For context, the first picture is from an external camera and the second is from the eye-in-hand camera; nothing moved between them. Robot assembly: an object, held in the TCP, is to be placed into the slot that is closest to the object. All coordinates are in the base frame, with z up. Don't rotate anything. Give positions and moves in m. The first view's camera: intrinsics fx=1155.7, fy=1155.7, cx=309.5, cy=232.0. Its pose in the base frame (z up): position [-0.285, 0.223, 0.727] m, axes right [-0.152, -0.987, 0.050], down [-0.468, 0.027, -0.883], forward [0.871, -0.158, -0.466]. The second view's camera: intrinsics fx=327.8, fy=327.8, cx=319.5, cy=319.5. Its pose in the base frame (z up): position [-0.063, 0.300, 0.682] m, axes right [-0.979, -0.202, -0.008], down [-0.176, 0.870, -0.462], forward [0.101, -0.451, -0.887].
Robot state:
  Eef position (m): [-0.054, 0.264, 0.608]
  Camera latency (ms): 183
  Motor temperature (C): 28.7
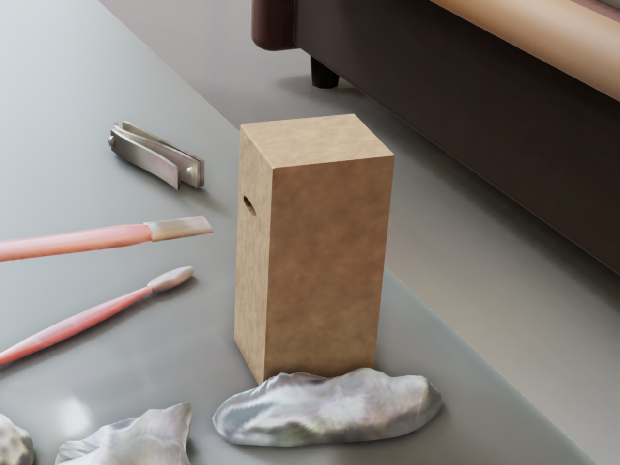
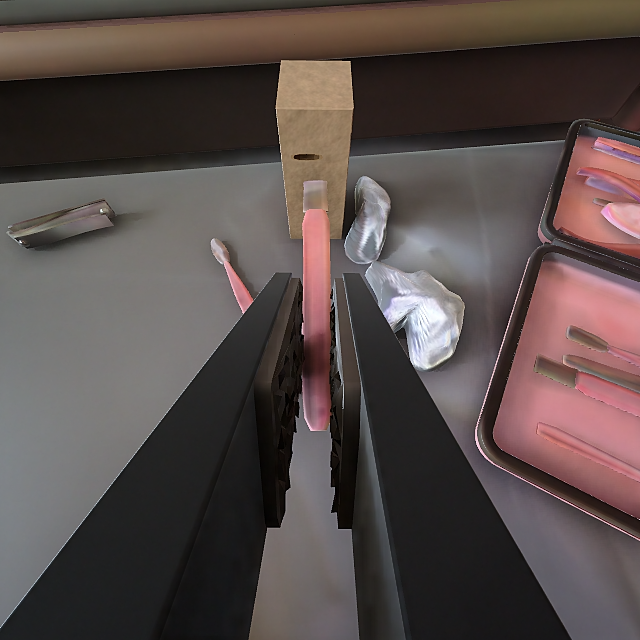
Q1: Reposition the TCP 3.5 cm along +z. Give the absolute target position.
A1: [-0.054, 0.264, 0.643]
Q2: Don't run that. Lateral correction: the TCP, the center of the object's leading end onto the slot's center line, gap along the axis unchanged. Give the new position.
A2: [-0.051, 0.265, 0.610]
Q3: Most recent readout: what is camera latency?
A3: 183 ms
